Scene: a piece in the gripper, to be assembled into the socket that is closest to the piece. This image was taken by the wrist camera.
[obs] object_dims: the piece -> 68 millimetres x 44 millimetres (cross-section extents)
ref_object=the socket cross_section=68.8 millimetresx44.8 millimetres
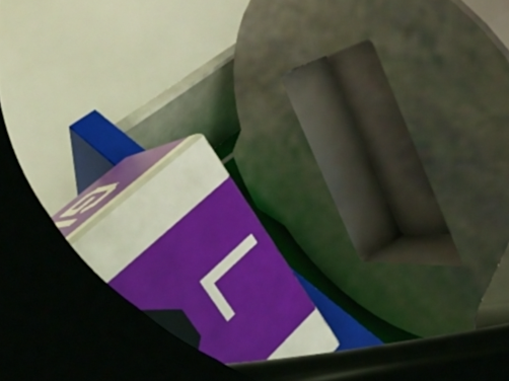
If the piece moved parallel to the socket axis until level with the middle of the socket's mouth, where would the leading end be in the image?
(366, 162)
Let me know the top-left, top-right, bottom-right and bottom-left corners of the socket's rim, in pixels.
(278, 74), (370, 38), (464, 266), (360, 261)
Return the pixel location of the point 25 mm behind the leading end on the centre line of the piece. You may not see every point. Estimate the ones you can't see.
(166, 301)
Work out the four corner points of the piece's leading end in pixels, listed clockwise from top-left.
(127, 155), (202, 130), (343, 344), (247, 330)
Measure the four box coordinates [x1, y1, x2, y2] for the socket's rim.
[278, 38, 464, 266]
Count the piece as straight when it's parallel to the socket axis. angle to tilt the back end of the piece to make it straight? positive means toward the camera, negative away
-2°
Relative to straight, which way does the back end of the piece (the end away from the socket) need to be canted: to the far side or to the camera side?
Far side
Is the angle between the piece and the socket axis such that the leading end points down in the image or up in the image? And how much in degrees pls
up, 11°
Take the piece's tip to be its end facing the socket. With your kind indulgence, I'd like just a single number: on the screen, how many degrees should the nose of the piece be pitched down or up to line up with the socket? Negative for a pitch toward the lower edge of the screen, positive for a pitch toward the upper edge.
-11°
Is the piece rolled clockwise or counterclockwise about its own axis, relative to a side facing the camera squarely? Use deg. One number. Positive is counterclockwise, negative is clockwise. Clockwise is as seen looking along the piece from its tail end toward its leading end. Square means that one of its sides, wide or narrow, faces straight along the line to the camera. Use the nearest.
-20
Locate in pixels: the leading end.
(228, 244)
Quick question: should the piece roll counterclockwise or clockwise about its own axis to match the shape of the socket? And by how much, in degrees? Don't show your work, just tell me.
counterclockwise, 1°
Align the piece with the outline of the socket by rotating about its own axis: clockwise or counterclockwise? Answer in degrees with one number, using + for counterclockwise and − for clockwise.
+1
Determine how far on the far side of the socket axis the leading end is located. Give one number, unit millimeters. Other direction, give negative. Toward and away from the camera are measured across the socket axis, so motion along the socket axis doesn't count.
-0.8
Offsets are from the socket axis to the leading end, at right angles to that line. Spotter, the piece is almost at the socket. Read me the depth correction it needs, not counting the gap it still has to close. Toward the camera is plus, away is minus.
-0.8 mm
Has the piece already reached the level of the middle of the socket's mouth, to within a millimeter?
no
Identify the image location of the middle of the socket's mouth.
(364, 163)
